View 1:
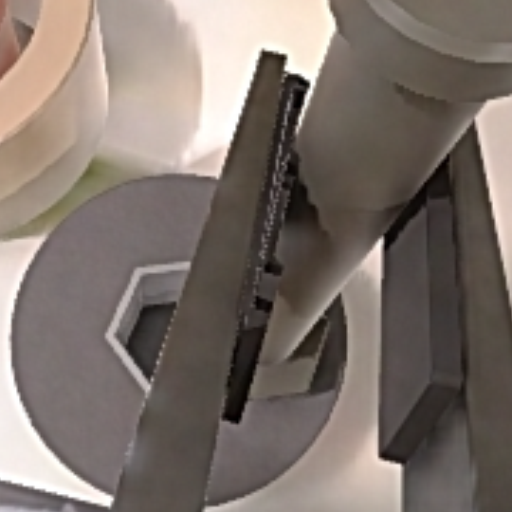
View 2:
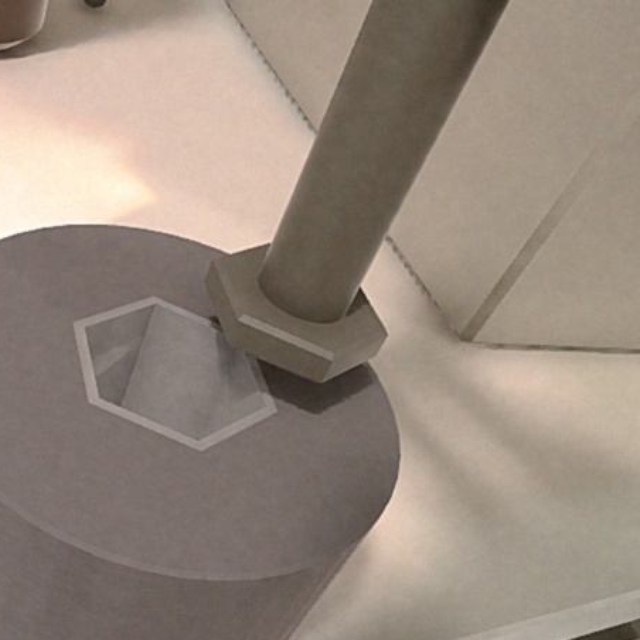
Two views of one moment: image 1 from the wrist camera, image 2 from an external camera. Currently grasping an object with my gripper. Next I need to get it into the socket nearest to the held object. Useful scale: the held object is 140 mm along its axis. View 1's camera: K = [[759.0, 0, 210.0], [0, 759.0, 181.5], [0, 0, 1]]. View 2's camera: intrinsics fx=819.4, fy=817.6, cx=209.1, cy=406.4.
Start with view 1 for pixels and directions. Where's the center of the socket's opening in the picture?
[181, 326]
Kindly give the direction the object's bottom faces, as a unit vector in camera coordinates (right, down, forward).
[-0.08, 0.42, 0.91]
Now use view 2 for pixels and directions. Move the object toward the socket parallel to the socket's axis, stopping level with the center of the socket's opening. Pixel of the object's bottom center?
[268, 363]
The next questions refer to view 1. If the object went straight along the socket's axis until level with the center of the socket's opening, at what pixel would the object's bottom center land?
[254, 345]
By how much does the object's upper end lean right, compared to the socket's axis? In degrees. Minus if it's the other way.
1
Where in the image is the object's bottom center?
[259, 337]
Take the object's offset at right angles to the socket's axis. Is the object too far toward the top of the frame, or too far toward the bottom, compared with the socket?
Too far toward the bottom
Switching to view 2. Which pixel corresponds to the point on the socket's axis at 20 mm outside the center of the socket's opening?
[209, 278]
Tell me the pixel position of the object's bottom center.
[287, 323]
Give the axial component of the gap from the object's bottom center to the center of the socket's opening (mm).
10.1
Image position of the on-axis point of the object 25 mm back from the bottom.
[344, 205]
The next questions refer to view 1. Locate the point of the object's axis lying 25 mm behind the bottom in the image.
[275, 310]
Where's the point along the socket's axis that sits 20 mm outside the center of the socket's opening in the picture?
[184, 307]
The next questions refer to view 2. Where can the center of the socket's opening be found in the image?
[175, 366]
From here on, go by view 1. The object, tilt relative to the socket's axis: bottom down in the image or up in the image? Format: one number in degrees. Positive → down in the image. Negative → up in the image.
1
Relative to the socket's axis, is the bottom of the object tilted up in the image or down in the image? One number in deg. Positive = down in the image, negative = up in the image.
1
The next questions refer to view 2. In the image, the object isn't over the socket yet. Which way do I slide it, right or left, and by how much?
Left, 15.5 mm
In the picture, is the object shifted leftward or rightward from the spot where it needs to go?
It's shifted rightward.
